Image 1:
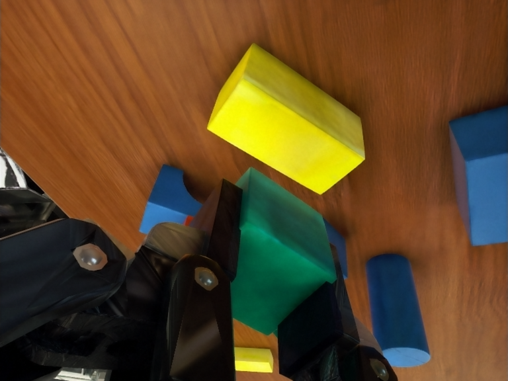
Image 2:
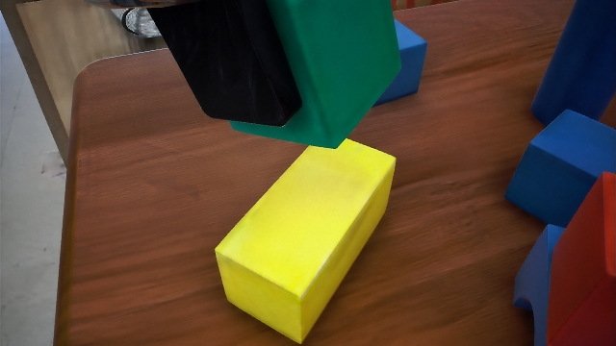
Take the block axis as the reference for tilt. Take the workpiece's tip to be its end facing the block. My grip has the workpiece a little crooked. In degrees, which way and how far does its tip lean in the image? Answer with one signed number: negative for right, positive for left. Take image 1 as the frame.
4°
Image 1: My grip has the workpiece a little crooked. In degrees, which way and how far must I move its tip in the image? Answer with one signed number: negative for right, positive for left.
-4°
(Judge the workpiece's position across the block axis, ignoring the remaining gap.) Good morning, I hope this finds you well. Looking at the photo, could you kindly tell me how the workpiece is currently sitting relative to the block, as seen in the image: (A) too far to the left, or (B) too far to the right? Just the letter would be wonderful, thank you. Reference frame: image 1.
A
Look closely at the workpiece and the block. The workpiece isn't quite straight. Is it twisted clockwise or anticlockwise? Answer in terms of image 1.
clockwise
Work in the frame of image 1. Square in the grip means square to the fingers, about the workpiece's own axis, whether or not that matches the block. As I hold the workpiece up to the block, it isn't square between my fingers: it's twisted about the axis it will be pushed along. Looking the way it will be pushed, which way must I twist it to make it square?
Counterclockwise
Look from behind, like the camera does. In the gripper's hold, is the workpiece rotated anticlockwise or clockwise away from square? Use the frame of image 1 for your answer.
It's rotated clockwise by 2 degrees.
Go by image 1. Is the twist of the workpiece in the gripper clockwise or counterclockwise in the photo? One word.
clockwise
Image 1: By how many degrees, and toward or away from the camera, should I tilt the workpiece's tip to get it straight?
17 degrees, toward the camera.
